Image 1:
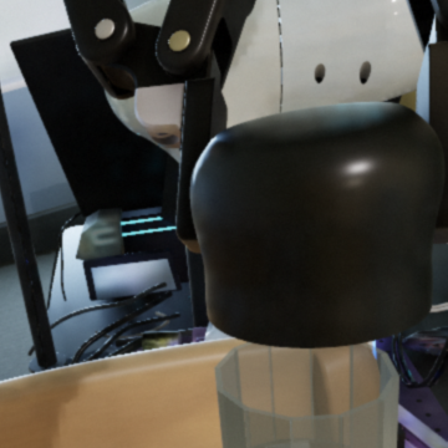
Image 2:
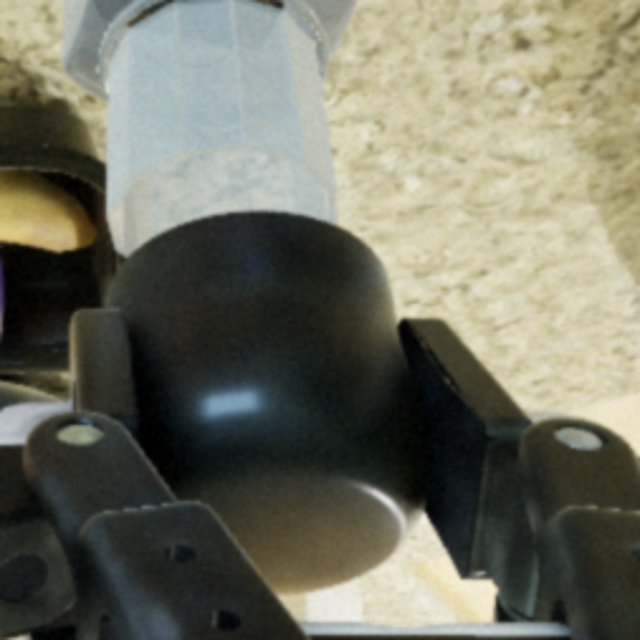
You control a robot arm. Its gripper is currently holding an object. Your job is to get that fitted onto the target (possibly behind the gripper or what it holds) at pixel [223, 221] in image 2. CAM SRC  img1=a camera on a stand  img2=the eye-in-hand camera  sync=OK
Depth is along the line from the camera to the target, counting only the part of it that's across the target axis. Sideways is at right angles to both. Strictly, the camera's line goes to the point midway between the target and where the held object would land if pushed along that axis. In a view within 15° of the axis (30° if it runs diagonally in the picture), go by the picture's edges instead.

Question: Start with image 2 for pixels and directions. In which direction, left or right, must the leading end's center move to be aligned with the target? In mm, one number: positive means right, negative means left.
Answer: -2.9
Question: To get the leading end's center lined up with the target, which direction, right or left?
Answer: left
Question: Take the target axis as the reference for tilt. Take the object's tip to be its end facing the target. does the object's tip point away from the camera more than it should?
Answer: yes
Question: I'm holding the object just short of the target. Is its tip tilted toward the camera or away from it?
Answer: Away from the camera.
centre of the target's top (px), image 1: (301, 371)
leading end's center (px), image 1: (312, 303)
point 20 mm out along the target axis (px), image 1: (298, 298)
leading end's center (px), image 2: (246, 307)
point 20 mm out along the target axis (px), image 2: (229, 318)
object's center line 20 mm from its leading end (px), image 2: (255, 411)
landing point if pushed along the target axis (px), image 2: (239, 220)
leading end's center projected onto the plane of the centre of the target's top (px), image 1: (314, 370)
